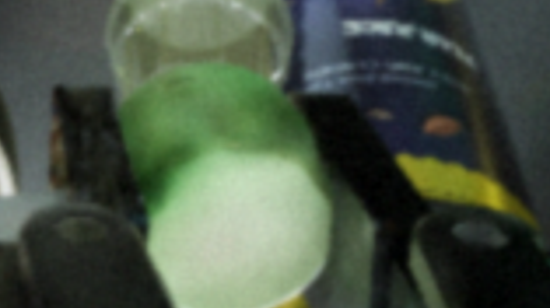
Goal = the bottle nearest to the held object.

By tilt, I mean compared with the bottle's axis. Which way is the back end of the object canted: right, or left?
It's canted right.

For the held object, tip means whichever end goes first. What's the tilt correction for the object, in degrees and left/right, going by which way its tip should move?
9° right

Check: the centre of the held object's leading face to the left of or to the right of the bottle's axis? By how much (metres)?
Right, 0.0002 m

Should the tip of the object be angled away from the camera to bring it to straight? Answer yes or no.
no

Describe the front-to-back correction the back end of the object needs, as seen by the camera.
Leaning away from the camera
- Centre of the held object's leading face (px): (202, 150)
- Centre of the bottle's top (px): (200, 122)
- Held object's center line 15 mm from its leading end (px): (225, 220)
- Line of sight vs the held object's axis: 34°
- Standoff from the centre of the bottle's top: 0.0052 m
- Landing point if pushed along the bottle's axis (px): (201, 123)
